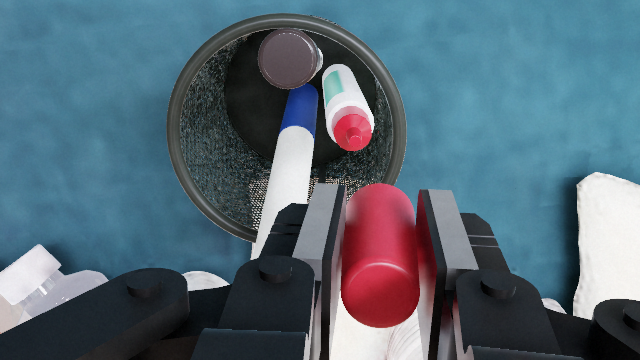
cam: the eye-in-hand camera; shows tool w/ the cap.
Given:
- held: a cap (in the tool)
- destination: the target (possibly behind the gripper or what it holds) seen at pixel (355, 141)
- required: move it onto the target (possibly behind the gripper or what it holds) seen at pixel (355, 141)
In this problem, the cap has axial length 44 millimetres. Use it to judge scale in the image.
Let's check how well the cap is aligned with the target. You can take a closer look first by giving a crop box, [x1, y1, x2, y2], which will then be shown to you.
[300, 80, 510, 290]
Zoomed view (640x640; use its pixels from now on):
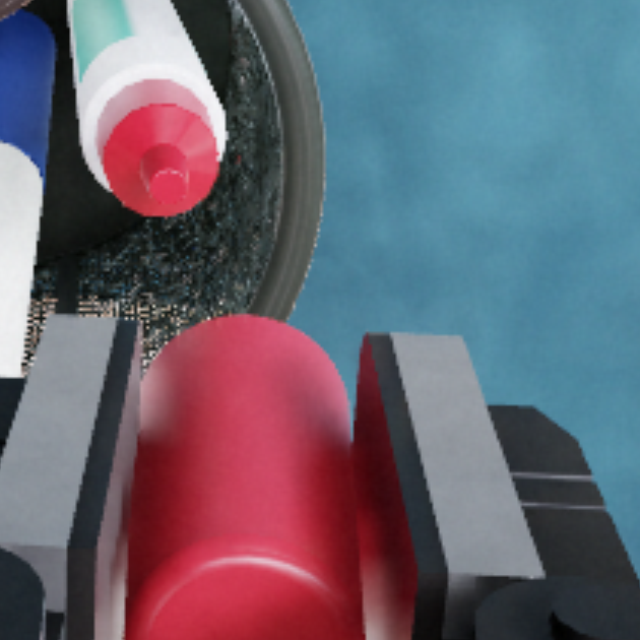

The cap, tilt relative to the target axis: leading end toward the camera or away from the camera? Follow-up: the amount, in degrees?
away, 4 degrees

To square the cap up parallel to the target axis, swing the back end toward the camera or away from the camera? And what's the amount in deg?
away, 4 degrees

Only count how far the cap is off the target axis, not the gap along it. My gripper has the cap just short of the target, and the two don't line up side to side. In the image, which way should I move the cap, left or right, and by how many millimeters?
Left, 3 mm

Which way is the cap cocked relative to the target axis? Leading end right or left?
right

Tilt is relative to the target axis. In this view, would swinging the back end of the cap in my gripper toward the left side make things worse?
Yes

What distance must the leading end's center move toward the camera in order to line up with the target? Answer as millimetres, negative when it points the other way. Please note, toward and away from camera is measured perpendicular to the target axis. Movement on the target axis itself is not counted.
11

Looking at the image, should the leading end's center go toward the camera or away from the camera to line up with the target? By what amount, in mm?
toward, 11 mm
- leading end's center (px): (241, 416)
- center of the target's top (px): (168, 187)
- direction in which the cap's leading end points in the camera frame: [0.10, -0.26, 0.96]
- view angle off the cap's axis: 19 degrees

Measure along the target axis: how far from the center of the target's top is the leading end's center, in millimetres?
Hard to tell from nearly end-on: about 31 to 49 mm. A look from the side would settle it.
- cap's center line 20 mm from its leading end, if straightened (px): (262, 520)
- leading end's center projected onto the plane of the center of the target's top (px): (216, 288)
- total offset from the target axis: 12 mm
